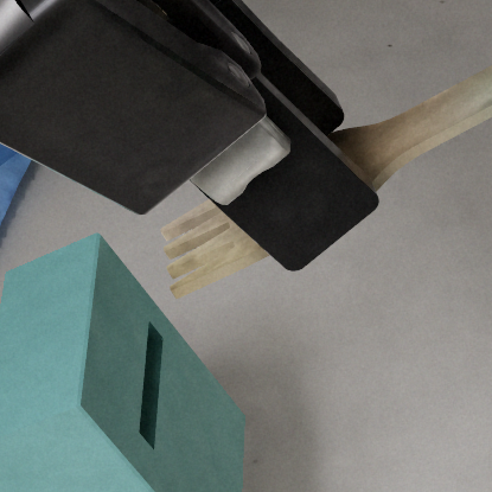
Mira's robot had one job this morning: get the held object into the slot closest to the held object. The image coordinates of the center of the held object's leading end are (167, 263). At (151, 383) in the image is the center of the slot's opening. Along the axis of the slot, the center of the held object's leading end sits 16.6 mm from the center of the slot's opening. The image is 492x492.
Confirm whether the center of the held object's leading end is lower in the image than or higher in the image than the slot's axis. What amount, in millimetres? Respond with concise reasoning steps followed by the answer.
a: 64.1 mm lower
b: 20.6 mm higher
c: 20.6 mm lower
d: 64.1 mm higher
Leading end at (167, 263), slot at (151, 383)
Gap along the axis ≈ 16.6 mm
Pushed straight in, it lands at (94, 293)
Its miss has a component of 104.6 px toward the top of the picture
Scale that way ≈ 5.09 px/mm
Offset = 104.6 / 5.09 = 20.6 mm
Final answer: b
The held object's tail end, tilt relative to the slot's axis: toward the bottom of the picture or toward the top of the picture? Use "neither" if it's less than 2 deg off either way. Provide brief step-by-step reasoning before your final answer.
Leading end at (167, 263)
50 mm back along its center line: (400, 139)
If it were straight, that would be at (403, 164)
The difference has a component of 26.2 px toward the top of the picture
At about 5.43 px/mm, that's 26.2 / 5.43 = 4.8 mm
Its tail end leans asin(4.8 / 50) = 6° that way, so its leading end points toward the bottom of the picture
Final answer: up
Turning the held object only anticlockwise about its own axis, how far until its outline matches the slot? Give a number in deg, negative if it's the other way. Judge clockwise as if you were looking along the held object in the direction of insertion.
7
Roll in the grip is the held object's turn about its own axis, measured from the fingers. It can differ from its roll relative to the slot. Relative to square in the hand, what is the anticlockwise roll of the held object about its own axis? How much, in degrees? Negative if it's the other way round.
-7
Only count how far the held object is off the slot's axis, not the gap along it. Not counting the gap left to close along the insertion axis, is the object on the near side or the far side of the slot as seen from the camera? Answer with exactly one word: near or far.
near
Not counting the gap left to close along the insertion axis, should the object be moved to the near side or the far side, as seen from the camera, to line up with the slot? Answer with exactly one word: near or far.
far
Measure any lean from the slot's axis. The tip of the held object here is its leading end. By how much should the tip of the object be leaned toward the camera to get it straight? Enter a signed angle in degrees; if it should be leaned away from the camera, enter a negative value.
-11°
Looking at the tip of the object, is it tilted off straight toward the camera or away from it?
Toward
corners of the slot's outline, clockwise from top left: (149, 320), (163, 338), (154, 450), (139, 432)
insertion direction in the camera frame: [-0.85, 0.34, 0.41]
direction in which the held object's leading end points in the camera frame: [-0.86, 0.46, 0.22]
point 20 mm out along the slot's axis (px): (239, 349)
